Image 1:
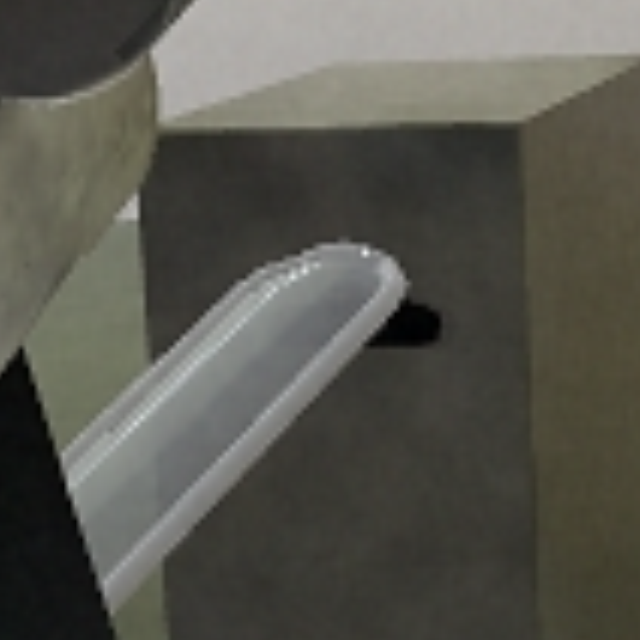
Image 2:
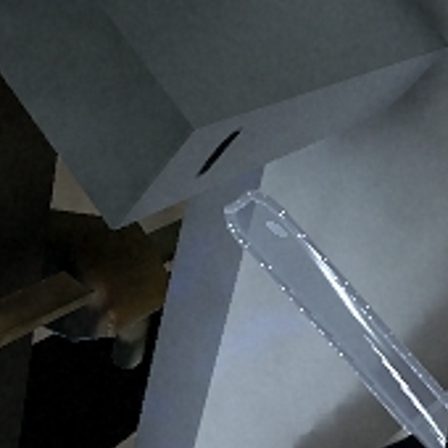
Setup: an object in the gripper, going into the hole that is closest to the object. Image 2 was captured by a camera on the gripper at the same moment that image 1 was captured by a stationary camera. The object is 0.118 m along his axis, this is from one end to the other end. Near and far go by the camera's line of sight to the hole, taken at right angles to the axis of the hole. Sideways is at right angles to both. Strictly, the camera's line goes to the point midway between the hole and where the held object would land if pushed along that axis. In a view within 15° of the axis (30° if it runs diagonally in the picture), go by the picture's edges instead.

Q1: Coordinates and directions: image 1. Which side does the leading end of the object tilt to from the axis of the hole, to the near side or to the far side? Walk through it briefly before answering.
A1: If it were straight, the object would be seen about 19° from end-on
It's seen about 37° from end-on
Its back end leans 37 - 19 = 18° to the far side, so its leading end points to the near side
Answer: near side
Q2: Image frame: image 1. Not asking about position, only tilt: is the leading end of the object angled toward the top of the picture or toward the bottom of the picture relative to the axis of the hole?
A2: up
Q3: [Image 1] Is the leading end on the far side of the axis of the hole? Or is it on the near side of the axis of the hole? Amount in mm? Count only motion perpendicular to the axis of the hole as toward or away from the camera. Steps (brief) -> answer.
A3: Image 1: leading end at [350, 254], hole at [353, 322]
Image 2: leading end at [235, 199], hole at [217, 153]
Let g be the gap along the axis, d the offset away from image 1's camera, and s the offset downward in image 1
s ≈ -3.6 mm
In image 1 it looks -1.9 mm out along the axis: 0.34 g + 0.94 d + 0.03 s = -1.9
In image 2 it looks 6.8 mm out along the axis: 0.96 g + 0.26 d + 0.08 s = 6.8
Solving: g = 8.8 mm, d = -5.1 mm
Answer: near side, 5.1 mm
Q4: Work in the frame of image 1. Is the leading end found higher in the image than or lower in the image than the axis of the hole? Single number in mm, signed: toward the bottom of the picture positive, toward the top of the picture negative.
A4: -3.6
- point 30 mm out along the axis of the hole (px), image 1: [188, 423]
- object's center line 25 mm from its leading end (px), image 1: [148, 462]
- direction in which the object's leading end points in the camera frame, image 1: [0.47, -0.49, 0.73]
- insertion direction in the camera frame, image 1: [0.34, -0.23, 0.91]
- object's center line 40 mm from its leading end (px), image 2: [410, 394]
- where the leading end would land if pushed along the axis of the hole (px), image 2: [199, 152]
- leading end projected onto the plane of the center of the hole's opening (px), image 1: [391, 232]
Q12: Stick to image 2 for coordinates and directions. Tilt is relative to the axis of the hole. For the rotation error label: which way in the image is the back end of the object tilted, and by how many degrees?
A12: Right, 4°
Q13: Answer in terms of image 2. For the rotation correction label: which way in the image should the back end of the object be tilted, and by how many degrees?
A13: Left, 4°
